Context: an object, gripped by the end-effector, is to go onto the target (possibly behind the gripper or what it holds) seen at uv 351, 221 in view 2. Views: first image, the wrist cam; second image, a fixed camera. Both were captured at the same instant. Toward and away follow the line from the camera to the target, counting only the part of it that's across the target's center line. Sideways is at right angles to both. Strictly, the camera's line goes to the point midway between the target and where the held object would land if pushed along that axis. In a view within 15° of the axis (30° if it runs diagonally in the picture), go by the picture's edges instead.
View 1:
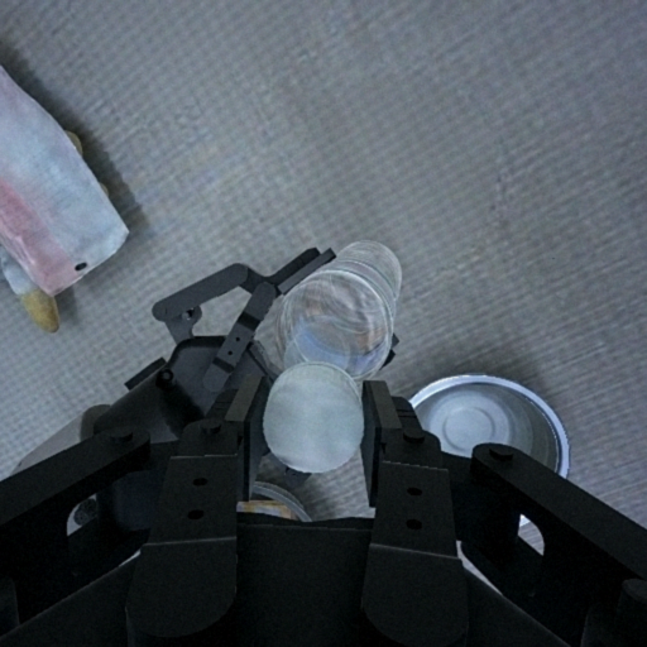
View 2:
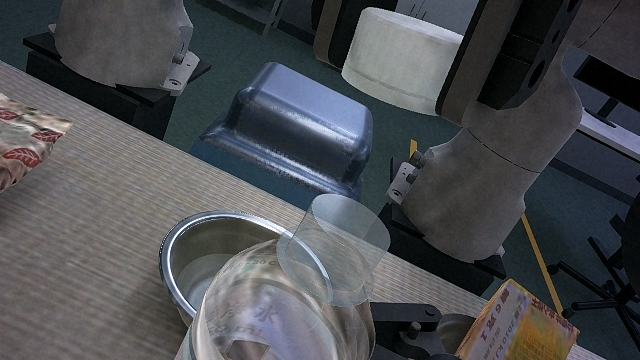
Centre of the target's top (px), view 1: (314, 363)
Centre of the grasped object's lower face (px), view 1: (314, 406)
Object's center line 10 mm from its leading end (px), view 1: (313, 419)
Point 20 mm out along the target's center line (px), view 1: (303, 382)
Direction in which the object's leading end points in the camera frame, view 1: [0.02, -0.21, 0.98]
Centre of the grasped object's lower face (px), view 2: (399, 91)
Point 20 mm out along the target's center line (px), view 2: (386, 165)
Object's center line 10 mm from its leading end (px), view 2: (414, 52)
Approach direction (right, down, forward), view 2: [-0.42, 0.78, 0.46]
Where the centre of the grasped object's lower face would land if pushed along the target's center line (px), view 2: (334, 203)
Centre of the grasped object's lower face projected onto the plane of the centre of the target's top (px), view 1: (333, 366)

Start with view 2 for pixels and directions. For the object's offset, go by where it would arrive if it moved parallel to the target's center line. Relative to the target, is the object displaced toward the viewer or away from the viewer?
Away from the viewer

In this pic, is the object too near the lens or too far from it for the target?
Too far

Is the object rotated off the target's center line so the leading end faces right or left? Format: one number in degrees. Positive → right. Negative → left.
9.3

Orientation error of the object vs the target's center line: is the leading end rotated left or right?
Right

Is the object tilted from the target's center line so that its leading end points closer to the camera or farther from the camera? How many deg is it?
0.3° closer
